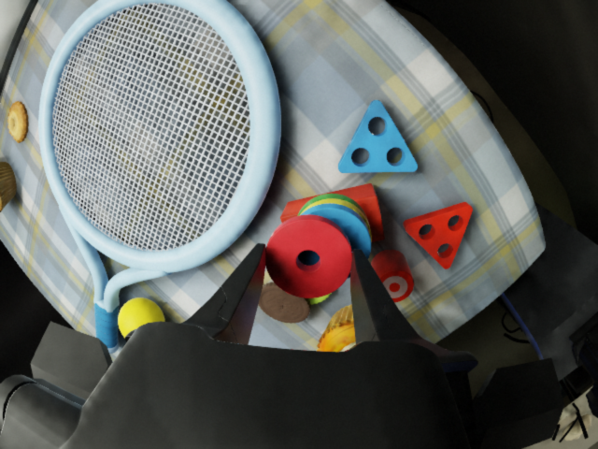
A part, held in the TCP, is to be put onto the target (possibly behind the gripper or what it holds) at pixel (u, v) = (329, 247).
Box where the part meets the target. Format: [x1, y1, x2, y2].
[190, 130, 390, 330]
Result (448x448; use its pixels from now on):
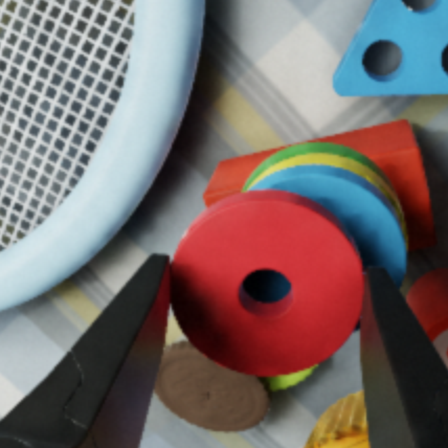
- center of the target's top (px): [313, 263]
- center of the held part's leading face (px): [267, 279]
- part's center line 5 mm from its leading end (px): [266, 288]
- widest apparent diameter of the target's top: 187 px
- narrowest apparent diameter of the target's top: 166 px
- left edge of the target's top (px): [219, 250]
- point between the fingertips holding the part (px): [260, 275]
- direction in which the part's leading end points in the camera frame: [0.07, -0.33, 0.94]
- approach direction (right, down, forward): [0.12, -0.39, 0.91]
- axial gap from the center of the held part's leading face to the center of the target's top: 4.0 mm
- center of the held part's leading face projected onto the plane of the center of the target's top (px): [269, 271]
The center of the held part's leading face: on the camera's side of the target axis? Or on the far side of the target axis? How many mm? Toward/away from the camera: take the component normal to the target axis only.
far side, 3.6 mm
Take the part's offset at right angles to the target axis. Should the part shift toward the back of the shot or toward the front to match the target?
Toward the front
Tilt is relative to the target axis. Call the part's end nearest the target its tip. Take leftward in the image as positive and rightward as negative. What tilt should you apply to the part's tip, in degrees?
-3°
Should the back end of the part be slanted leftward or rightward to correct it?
It should be slanted leftward.
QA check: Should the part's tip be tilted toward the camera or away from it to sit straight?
The tip should be tilted 5° toward the camera.
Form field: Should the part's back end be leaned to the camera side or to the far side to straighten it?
The back end should be leaned 5° to the far side.
